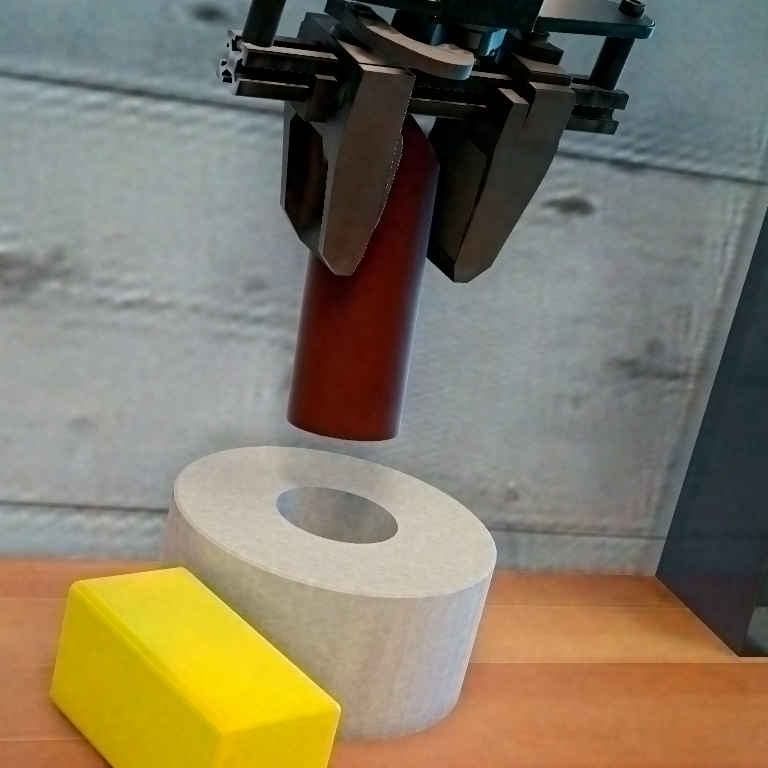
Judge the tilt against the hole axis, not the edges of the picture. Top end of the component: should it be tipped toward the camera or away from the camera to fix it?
toward
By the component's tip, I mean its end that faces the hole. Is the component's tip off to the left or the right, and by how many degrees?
The right, 4.9°
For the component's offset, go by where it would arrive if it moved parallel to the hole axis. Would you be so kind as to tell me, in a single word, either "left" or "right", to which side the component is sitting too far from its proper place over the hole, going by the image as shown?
left
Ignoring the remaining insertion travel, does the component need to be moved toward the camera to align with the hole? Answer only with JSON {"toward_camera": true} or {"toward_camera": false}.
{"toward_camera": true}
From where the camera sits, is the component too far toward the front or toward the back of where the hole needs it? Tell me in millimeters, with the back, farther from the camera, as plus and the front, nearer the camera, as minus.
+6.1 mm
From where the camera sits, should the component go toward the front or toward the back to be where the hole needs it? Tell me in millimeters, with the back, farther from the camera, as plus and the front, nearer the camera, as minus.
-6.1 mm
